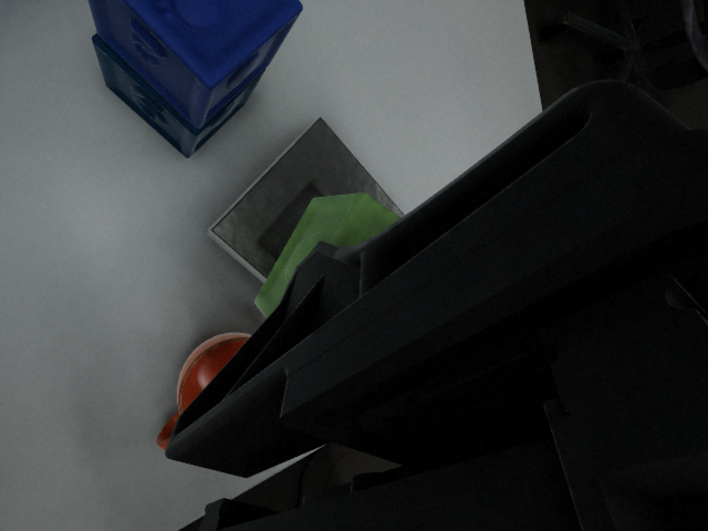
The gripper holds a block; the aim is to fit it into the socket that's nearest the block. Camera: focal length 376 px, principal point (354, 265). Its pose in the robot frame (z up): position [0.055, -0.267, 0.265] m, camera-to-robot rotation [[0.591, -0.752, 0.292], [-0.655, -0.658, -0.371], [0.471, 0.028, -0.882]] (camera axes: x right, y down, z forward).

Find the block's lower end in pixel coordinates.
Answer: (332, 275)
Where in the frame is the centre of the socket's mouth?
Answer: (317, 238)
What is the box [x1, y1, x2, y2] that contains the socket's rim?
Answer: [254, 175, 370, 300]
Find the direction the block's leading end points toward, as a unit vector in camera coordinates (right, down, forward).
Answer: [-0.41, -0.13, 0.90]
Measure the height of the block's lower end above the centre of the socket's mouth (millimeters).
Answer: 59.1
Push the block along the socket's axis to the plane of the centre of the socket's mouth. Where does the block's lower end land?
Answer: (291, 270)
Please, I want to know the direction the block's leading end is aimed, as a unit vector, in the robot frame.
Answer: [0.12, 0.02, -0.99]
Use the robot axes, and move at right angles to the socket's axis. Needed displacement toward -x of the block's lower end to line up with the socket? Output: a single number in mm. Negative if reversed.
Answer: -26.1
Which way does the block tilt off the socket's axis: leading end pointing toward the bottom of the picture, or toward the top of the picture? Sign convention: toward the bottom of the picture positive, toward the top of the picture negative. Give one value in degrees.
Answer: -6
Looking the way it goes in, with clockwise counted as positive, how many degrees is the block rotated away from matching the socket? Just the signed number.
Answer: -13
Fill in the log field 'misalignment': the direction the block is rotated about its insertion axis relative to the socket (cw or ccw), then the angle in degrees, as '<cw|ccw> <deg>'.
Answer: ccw 13
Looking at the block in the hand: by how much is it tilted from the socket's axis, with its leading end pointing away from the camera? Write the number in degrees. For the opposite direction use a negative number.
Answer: 4
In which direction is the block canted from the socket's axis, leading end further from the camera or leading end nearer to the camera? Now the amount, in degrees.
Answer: 4 degrees further
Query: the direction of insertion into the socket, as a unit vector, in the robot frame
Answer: [0.00, 0.00, -1.00]
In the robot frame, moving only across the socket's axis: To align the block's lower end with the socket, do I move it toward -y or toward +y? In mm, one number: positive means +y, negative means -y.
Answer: 0.6
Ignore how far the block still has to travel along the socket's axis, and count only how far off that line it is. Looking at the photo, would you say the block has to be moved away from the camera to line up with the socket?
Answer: Yes
